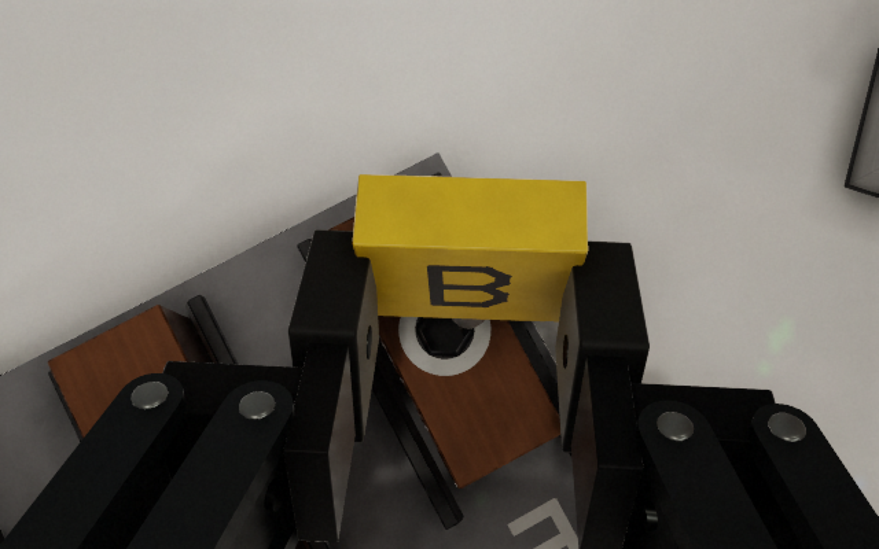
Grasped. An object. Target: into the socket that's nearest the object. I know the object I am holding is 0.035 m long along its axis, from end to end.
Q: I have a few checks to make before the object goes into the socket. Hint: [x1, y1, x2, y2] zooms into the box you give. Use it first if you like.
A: [360, 230, 540, 410]
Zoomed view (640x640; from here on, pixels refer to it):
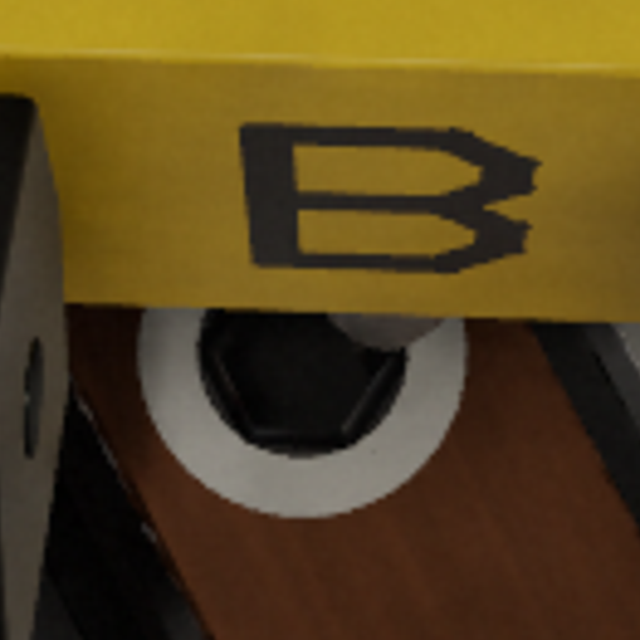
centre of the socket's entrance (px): (303, 353)
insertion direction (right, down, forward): [-0.04, 0.16, 0.99]
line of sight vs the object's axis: 19°
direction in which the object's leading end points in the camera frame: [0.02, 0.37, 0.93]
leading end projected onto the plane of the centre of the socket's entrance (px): (382, 307)

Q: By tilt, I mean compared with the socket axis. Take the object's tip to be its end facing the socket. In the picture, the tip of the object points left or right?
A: right

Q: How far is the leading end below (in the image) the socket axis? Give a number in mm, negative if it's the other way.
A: -2

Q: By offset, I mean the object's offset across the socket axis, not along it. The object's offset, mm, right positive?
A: 3 mm

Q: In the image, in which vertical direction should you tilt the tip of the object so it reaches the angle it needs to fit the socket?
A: Up

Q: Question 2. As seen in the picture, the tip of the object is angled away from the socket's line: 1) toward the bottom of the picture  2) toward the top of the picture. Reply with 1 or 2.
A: 1
